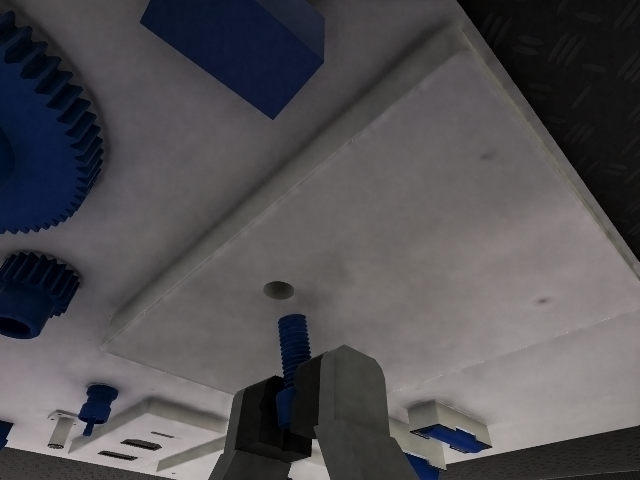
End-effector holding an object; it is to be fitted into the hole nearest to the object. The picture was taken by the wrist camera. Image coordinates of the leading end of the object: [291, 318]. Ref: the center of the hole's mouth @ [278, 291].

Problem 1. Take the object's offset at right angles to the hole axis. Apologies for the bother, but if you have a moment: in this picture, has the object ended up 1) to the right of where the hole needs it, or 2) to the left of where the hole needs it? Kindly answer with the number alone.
1
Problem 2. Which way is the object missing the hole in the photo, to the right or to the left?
It's missing it to the right.
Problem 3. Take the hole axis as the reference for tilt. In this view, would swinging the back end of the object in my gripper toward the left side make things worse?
No
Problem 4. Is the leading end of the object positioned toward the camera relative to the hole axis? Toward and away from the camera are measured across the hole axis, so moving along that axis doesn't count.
no
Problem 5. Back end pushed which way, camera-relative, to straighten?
Toward the camera.
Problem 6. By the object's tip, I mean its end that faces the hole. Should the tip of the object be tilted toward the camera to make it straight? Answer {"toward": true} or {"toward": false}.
{"toward": false}
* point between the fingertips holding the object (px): [305, 370]
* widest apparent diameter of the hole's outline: 31 px
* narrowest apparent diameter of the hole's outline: 18 px
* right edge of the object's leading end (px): [306, 317]
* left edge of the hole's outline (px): [263, 289]
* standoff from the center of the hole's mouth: 6.6 mm
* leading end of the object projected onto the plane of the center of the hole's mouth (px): [293, 299]
